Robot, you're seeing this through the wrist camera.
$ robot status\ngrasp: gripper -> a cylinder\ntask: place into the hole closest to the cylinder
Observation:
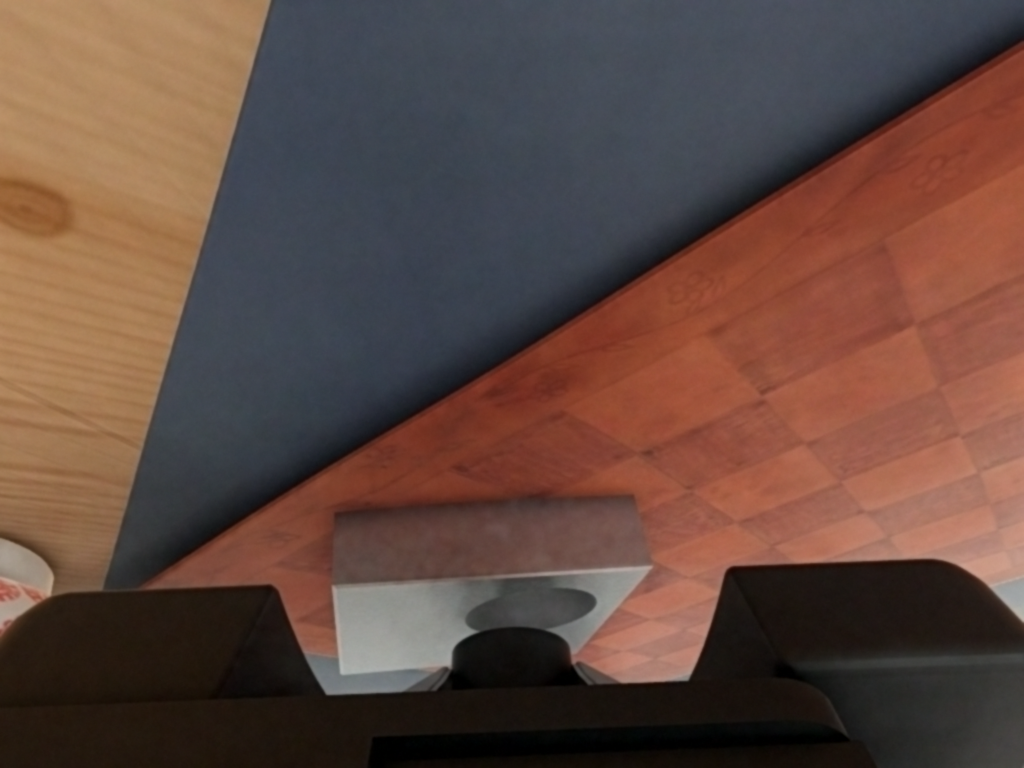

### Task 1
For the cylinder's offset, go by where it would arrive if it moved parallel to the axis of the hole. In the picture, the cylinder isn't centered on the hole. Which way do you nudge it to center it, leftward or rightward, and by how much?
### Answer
Rightward, 6 mm

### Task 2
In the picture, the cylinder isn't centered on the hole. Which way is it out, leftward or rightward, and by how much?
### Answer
Leftward, 6 mm

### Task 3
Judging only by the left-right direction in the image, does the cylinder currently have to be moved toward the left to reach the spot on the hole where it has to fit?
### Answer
No

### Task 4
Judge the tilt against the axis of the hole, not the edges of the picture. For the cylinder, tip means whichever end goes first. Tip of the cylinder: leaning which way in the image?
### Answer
Right

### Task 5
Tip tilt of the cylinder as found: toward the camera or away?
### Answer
As found, the tip is tilted 9° away from the camera.

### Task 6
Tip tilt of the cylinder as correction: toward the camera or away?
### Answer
As correction, the tip should be tilted 9° toward the camera.

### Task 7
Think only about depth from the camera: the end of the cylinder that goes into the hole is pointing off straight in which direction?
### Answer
Away from the camera
